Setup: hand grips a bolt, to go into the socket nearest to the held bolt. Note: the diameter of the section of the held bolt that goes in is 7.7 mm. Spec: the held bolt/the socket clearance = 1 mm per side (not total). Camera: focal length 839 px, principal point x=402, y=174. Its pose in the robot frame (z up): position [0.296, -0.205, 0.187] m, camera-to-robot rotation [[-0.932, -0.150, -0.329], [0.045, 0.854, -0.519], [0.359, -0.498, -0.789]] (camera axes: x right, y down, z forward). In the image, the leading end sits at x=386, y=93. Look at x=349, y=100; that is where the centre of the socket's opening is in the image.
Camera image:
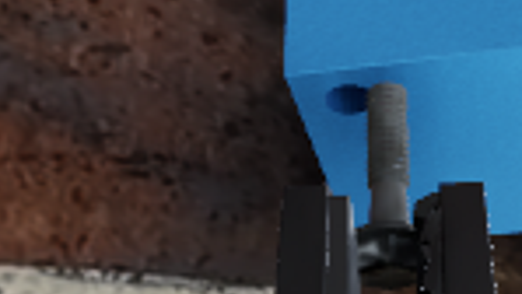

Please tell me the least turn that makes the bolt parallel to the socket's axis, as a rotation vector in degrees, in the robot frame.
[4, 0, 0]
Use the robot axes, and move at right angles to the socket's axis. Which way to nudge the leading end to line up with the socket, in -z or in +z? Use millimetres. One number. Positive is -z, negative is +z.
+6.3
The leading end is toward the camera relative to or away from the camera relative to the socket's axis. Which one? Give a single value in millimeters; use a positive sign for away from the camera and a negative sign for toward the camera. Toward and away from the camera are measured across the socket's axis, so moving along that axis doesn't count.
-4.2
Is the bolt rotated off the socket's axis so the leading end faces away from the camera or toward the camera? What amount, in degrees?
toward, 3 degrees
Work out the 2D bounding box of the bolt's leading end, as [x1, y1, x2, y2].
[366, 82, 407, 104]
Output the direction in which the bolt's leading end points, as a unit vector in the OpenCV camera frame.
[-0.02, -0.88, 0.47]
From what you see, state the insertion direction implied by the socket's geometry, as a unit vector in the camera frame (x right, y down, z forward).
[-0.05, -0.85, 0.52]
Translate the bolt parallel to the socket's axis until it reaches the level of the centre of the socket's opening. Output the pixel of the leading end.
x=386, y=86
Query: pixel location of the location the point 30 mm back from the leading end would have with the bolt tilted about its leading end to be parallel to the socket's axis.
x=393, y=235
